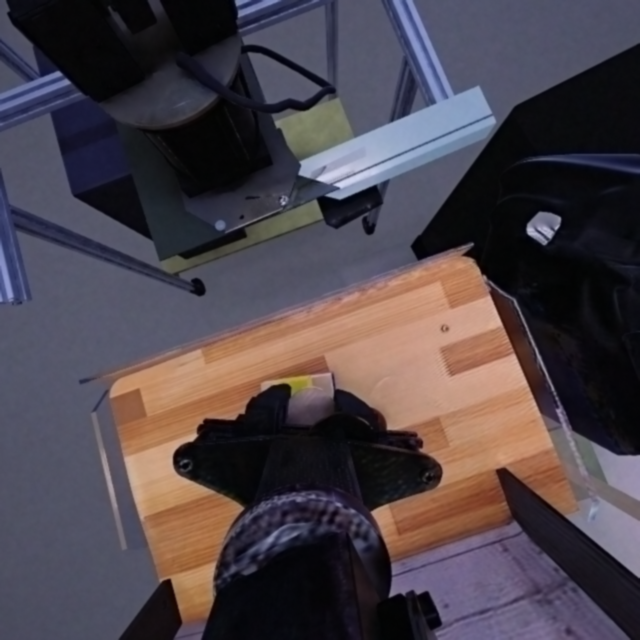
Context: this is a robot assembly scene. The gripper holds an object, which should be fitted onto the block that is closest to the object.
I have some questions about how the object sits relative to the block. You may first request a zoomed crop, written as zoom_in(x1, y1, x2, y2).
zoom_in(260, 330, 400, 470)
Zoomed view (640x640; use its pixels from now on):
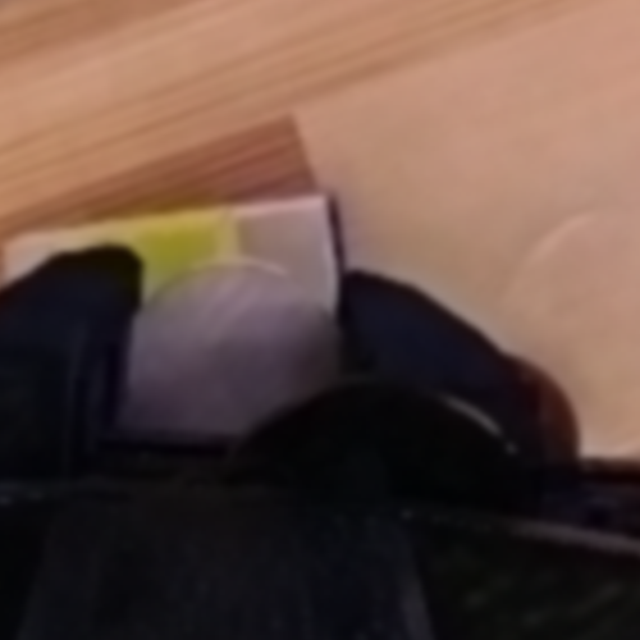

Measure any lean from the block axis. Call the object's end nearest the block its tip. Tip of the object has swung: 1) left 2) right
1

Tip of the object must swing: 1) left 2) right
2

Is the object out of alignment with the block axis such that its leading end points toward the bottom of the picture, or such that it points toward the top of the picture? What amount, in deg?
6° down

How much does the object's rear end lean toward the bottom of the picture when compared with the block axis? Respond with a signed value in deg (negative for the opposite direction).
-6
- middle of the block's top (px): x=145, y=324
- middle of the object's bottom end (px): x=231, y=361
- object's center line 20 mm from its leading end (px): x=232, y=378
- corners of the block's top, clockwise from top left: x=48, y=244, x=220, y=221, x=244, y=407, x=70, y=429
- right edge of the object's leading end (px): x=333, y=362
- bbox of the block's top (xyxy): [48, 221, 244, 429]
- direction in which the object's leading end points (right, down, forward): [-0.04, 0.20, 0.98]
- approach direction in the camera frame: [0.07, 0.09, 0.99]
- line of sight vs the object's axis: 6°
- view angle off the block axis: 14°

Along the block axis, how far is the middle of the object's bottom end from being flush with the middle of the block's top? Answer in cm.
Can't tell exactly from nearly end-on: probably 1 to 3.3 cm. A side view would help.
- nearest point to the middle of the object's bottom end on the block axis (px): x=118, y=356
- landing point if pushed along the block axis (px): x=245, y=329
